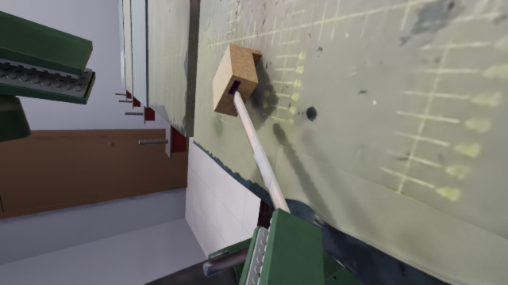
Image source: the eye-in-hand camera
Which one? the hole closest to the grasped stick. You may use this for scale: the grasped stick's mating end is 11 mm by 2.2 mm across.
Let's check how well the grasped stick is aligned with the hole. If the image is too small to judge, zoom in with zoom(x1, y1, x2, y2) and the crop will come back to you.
zoom(190, 60, 290, 160)
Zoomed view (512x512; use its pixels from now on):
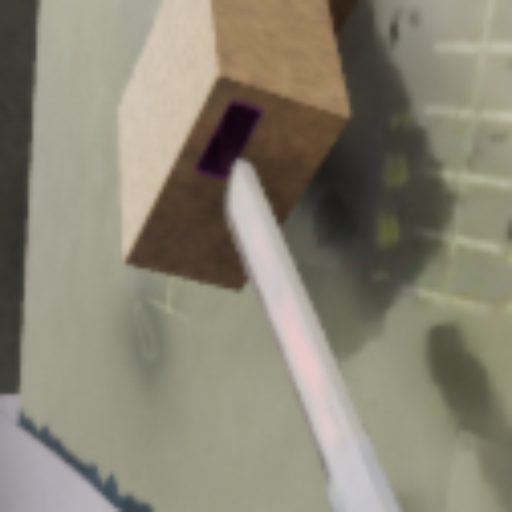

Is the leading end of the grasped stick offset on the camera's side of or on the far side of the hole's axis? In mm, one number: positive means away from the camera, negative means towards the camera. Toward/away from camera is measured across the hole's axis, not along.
-0.3

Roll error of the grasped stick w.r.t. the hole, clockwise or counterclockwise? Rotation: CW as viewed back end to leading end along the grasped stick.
counterclockwise

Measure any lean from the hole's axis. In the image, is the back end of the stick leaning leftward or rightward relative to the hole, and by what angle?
Rightward, 11°
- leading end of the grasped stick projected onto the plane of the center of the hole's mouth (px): x=229, y=139
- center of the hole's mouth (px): x=228, y=140
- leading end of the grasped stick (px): x=233, y=179
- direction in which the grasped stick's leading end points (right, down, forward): [-0.31, -0.77, 0.56]
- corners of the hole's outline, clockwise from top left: x=231, y=102, x=261, y=112, x=226, y=176, x=197, y=168
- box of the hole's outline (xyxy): [197, 102, 261, 176]
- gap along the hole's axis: 9.2 mm
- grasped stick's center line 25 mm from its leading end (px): x=280, y=294
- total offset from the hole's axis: 0.3 mm
